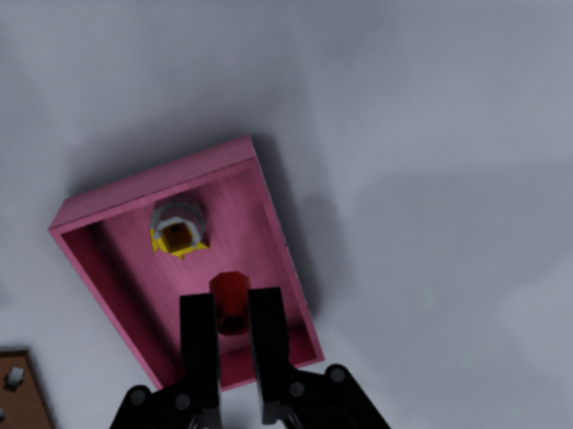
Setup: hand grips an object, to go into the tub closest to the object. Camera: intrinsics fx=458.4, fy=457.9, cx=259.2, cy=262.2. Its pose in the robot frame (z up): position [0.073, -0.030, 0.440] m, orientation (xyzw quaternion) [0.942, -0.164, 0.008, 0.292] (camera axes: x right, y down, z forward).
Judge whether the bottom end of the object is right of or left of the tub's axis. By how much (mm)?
12.6 mm right

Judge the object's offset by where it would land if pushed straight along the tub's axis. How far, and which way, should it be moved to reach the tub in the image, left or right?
12.6 mm left
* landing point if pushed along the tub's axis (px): (235, 240)

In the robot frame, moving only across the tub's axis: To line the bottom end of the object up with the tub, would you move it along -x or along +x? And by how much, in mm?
20.3 mm -x
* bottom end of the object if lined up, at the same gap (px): (206, 359)
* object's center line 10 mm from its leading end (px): (244, 317)

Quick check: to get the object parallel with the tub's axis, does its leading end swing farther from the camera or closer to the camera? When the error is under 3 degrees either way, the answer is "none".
farther
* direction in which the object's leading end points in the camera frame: [-0.12, -0.75, 0.65]

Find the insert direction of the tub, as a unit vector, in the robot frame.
[0.00, 0.00, -1.00]
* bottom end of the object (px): (241, 289)
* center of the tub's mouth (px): (205, 304)

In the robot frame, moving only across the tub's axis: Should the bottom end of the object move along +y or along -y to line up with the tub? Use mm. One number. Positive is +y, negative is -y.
-22.9

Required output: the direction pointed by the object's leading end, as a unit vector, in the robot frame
[0.07, 0.26, -0.96]

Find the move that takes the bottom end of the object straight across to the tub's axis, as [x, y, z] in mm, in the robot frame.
[-20.3, -22.9, 0.0]

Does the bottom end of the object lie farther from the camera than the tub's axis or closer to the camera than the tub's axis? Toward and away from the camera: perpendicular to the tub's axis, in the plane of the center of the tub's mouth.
closer

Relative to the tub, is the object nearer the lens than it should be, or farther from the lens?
Nearer
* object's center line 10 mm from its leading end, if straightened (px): (244, 310)
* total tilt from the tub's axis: 16 degrees
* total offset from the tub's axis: 30.6 mm
